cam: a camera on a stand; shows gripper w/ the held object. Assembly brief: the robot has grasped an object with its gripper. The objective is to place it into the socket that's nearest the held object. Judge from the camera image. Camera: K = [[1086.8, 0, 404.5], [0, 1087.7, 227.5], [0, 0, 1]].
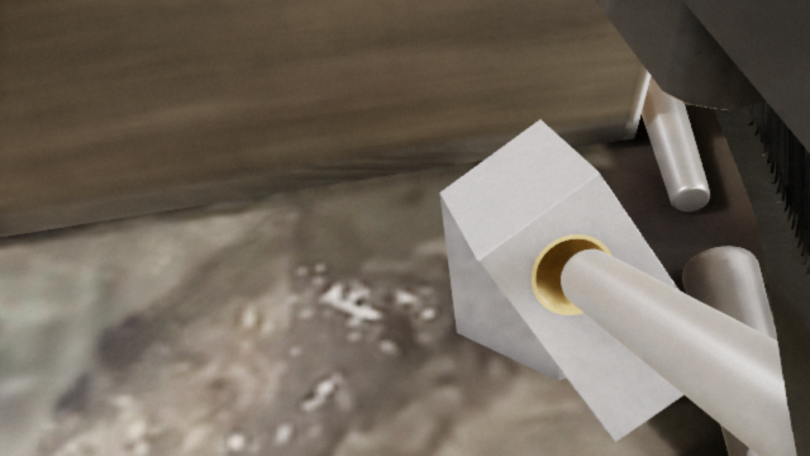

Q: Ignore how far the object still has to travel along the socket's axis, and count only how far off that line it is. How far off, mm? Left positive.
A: 0.6 mm
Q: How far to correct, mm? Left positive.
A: -0.6 mm
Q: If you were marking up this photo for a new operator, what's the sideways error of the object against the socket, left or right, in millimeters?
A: Left, 0.6 mm
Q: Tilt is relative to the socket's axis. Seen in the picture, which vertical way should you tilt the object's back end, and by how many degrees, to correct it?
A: Down, 5°
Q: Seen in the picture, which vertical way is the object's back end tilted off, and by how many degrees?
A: Up, 5°
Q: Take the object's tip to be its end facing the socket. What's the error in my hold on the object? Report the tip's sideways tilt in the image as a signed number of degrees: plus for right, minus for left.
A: -8°
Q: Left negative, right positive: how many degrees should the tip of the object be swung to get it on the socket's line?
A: 8°
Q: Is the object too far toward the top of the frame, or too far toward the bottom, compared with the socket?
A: Too far toward the top
